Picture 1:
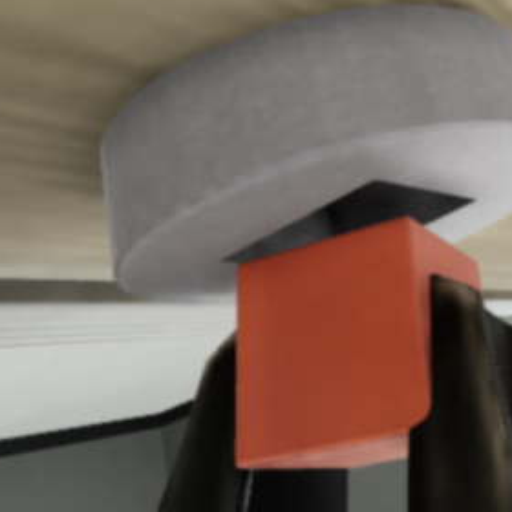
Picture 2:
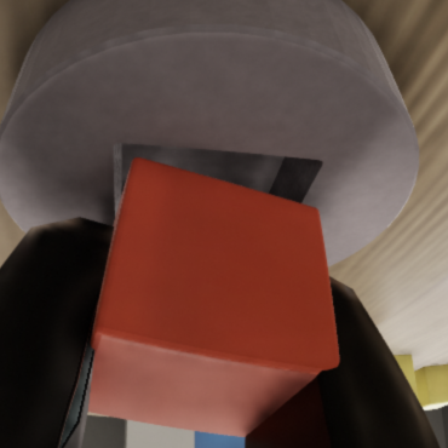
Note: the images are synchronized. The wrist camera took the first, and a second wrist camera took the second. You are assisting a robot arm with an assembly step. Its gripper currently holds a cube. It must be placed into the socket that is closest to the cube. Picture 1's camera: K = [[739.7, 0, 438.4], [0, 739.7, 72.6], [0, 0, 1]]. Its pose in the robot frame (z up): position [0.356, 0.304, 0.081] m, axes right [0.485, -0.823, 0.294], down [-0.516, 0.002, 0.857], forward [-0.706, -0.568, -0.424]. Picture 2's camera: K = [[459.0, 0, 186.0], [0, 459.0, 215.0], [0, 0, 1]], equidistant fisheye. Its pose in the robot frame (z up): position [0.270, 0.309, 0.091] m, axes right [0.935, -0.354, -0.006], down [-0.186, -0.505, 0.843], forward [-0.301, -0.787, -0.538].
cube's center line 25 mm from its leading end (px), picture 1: (378, 429)
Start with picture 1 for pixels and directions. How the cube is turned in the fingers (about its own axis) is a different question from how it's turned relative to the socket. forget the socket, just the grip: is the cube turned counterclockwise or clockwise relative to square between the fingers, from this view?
clockwise
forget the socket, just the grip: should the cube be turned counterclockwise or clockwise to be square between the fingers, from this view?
counterclockwise
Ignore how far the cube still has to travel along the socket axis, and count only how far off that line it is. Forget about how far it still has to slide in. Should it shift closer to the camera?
Yes
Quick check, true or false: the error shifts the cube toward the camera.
False
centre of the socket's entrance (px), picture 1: (355, 229)
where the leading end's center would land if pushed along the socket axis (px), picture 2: (200, 213)
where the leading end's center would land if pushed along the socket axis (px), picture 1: (356, 231)
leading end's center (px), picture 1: (364, 261)
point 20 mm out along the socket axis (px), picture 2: (209, 321)
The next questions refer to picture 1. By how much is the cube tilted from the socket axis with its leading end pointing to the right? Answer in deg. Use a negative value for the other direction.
9.5
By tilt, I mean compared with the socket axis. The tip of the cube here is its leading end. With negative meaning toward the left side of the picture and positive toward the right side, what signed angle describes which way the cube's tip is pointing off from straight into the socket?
+9.5°
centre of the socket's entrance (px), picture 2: (206, 209)
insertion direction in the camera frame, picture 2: [0.01, -0.84, 0.54]
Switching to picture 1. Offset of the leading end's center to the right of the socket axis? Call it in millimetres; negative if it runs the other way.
0.1
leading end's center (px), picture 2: (200, 239)
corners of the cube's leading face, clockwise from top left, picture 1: (234, 263), (408, 212), (478, 260), (330, 299)
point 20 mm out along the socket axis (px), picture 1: (387, 353)
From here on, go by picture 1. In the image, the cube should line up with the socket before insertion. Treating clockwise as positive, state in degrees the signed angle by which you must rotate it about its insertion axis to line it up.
-10.4°
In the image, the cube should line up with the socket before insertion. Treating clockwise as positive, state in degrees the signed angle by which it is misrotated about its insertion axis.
+10.4°
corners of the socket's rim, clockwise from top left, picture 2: (113, 142), (324, 160), (271, 255), (116, 246)
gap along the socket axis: 5.2 mm
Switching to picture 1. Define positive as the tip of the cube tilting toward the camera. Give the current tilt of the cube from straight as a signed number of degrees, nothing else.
-5.3
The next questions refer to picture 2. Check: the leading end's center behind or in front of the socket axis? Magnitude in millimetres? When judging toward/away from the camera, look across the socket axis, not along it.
behind, 1.3 mm
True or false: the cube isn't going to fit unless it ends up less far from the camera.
True
